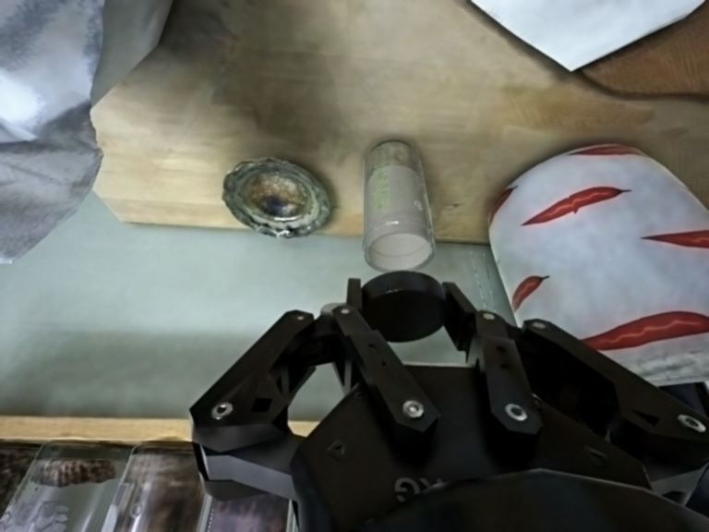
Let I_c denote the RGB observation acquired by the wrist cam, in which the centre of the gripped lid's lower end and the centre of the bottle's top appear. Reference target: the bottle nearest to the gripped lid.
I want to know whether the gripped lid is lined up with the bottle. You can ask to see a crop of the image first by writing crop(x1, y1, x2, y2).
crop(270, 170, 450, 350)
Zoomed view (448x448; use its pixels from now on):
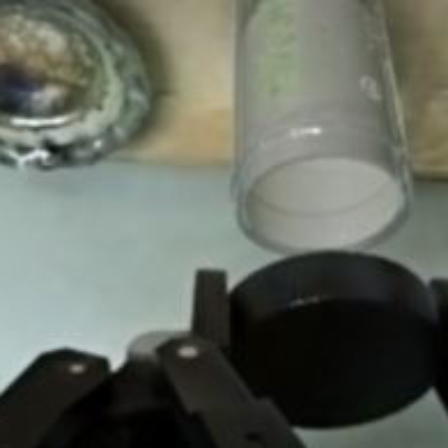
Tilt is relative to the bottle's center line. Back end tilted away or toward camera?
toward
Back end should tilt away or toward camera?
away
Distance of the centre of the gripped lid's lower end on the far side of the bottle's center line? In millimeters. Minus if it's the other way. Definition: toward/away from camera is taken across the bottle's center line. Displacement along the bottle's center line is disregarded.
-1.1
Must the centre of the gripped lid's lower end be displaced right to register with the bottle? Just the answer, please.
Yes
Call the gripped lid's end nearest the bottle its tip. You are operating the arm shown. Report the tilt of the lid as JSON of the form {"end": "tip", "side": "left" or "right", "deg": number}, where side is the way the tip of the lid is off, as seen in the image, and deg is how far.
{"end": "tip", "side": "left", "deg": 2.6}
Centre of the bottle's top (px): [322, 211]
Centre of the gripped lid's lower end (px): [323, 325]
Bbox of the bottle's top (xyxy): [234, 152, 413, 259]
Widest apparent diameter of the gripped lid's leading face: 221 px
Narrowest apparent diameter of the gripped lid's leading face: 136 px
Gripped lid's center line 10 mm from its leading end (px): [328, 361]
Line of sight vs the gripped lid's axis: 52.3 degrees
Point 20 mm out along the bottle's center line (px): [328, 276]
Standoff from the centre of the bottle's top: 34.0 mm
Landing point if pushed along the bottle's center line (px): [314, 209]
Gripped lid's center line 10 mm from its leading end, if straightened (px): [327, 365]
